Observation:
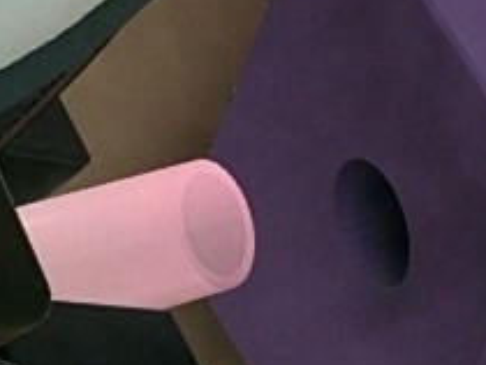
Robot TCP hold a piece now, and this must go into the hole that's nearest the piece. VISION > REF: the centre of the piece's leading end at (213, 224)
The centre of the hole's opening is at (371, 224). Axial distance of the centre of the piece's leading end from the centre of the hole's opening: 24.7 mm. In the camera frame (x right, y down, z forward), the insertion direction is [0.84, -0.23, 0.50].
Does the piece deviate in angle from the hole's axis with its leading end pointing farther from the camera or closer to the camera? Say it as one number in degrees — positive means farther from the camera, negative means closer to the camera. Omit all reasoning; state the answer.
7

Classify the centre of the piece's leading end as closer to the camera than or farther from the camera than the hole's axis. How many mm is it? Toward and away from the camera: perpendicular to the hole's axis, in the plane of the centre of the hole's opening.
closer, 8.2 mm

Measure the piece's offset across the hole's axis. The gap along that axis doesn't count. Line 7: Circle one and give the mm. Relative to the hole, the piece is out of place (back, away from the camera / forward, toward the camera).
Forward, toward the camera, 8.2 mm
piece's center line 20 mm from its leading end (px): (72, 264)
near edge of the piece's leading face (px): (249, 213)
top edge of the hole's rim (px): (351, 158)
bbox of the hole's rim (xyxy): [334, 158, 409, 290]
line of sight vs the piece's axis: 56°
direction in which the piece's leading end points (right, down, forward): [0.78, -0.20, 0.60]
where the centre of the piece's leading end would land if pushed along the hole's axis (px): (390, 170)
